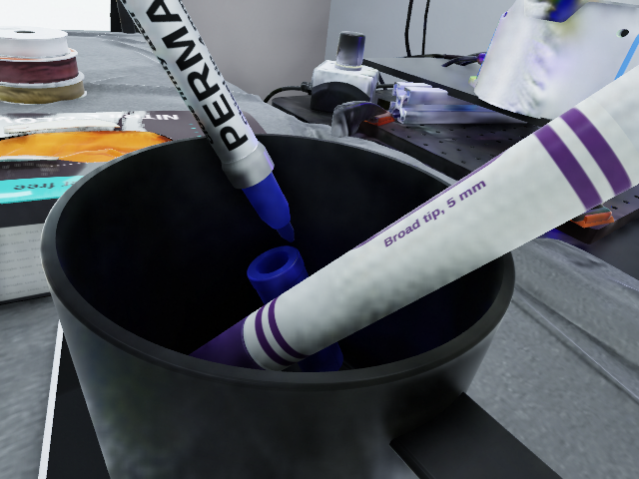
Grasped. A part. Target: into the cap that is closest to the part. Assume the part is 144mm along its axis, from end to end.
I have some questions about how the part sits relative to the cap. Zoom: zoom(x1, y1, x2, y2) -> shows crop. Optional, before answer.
zoom(190, 90, 380, 280)
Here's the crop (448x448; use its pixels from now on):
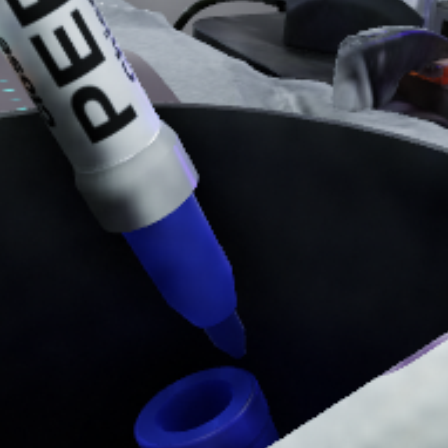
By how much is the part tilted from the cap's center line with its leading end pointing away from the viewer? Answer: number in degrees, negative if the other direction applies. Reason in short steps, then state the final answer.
If it were straight, the part would be seen about 62° from end-on
It's seen about 56° from end-on
Its back end leans 62 - 56 = 6° toward the viewer, so its leading end points away from the viewer
Answer: +6
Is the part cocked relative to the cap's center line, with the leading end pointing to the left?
no
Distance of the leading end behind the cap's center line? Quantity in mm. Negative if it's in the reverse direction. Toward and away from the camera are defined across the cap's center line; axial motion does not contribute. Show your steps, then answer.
Leading end at [239, 354], cap at [194, 404]
Gap along the axis ≈ 3.3 mm
Pushed straight in, it lands at [249, 376]
Its miss has a component of 1.6 px away from the viewer
Scale that way ≈ 4.07 px/mm
Offset = 1.6 / 4.07 = 0.4 mm
Answer: +0.4
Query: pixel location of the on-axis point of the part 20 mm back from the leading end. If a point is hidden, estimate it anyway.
[161, 220]
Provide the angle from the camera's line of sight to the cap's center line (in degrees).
61 deg
